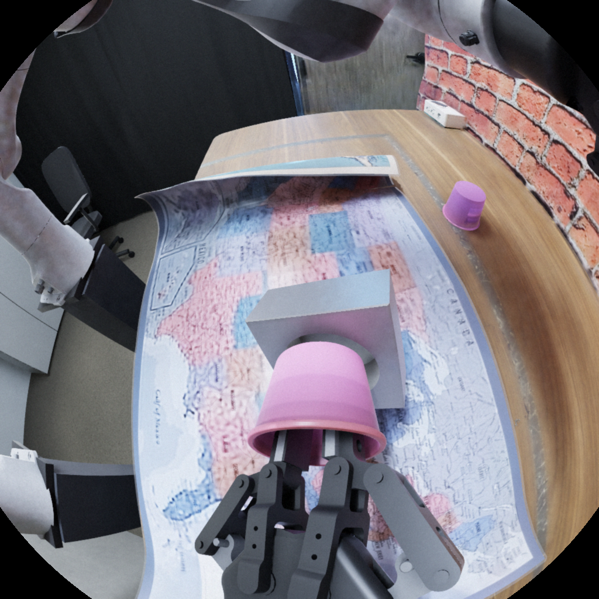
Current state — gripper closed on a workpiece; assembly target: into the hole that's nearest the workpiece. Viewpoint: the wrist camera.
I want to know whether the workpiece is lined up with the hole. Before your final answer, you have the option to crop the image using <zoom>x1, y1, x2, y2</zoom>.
<zoom>240, 250, 480, 490</zoom>
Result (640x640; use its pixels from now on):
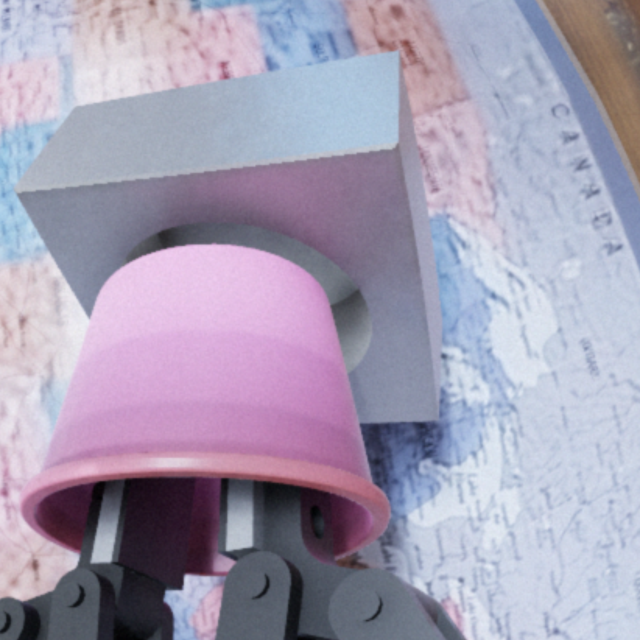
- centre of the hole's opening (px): (240, 321)
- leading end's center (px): (212, 320)
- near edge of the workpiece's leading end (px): (235, 243)
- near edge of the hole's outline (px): (270, 230)
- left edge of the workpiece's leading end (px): (95, 305)
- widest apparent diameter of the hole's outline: 261 px
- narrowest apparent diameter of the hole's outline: 165 px
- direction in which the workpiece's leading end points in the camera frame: [0.08, -0.63, 0.78]
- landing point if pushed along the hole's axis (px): (220, 298)

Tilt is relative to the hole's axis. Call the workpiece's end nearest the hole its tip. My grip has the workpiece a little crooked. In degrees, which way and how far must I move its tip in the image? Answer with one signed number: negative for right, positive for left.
-14°

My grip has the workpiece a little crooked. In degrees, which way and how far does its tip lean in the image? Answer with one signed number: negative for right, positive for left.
14°

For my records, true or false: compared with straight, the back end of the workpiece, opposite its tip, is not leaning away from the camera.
False

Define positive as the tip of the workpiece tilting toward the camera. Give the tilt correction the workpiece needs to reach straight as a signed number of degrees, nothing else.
-2

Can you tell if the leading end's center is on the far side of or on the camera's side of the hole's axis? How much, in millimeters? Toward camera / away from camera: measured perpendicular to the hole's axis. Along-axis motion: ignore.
6.2 mm to the camera's side

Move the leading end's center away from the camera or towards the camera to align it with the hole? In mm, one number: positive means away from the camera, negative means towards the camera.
6.2
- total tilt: 14 degrees
